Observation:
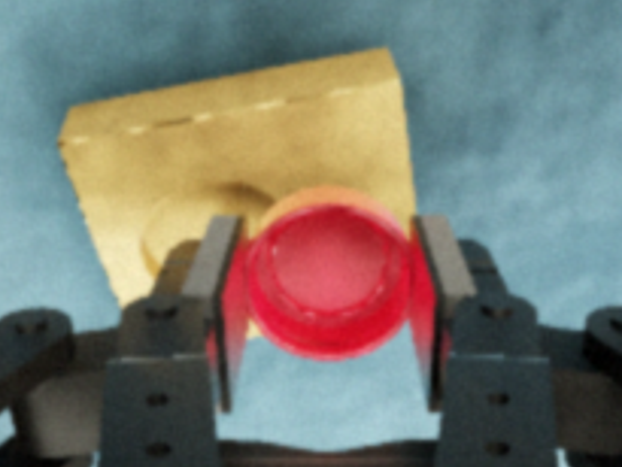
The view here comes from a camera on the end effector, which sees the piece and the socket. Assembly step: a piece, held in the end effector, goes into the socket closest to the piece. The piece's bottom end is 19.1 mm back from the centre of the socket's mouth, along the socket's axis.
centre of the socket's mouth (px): [218, 247]
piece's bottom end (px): [328, 259]
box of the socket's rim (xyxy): [139, 180, 298, 307]
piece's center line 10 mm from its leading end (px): [329, 281]
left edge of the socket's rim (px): [140, 252]
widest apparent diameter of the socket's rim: 159 px
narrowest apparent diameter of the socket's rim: 126 px
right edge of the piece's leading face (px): [409, 255]
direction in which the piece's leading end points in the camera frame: [-0.04, -0.27, 0.96]
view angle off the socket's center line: 37°
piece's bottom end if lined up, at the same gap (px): [218, 304]
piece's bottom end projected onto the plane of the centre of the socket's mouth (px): [319, 205]
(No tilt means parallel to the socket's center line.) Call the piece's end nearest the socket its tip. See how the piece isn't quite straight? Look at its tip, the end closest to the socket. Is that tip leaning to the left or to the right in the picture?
Right
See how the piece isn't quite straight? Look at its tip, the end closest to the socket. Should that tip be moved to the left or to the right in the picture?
Left
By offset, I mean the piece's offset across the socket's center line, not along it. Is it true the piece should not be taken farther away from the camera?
No
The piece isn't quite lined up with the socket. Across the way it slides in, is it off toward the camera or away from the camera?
toward
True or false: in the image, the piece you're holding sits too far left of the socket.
False
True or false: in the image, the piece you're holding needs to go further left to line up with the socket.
True
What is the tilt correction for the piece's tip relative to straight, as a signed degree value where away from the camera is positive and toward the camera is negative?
-13°
